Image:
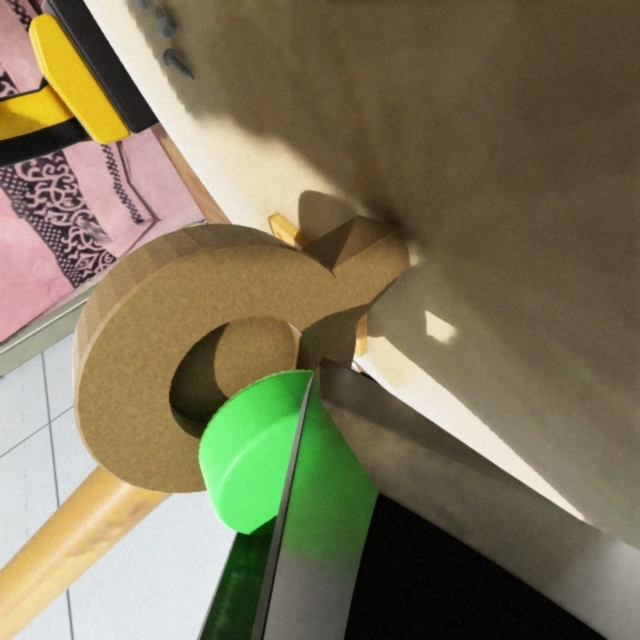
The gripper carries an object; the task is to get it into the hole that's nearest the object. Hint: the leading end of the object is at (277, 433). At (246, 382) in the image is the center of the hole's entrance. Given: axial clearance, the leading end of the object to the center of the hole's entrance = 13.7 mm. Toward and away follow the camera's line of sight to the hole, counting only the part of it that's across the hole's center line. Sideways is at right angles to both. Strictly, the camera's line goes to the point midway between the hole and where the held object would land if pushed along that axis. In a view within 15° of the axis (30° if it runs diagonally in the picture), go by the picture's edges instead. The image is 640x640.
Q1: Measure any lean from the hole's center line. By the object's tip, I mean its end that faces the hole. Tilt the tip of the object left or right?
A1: Left
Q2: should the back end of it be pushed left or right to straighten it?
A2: right
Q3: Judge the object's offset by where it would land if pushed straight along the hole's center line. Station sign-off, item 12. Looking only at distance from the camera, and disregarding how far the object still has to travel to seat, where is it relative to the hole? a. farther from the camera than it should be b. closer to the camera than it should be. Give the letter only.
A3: a
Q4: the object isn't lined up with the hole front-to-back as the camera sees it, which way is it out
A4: back, away from the camera
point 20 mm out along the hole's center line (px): (286, 437)
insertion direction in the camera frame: [-0.54, -0.41, 0.73]
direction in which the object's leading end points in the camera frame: [-0.47, -0.46, 0.76]
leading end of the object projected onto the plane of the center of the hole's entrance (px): (252, 397)
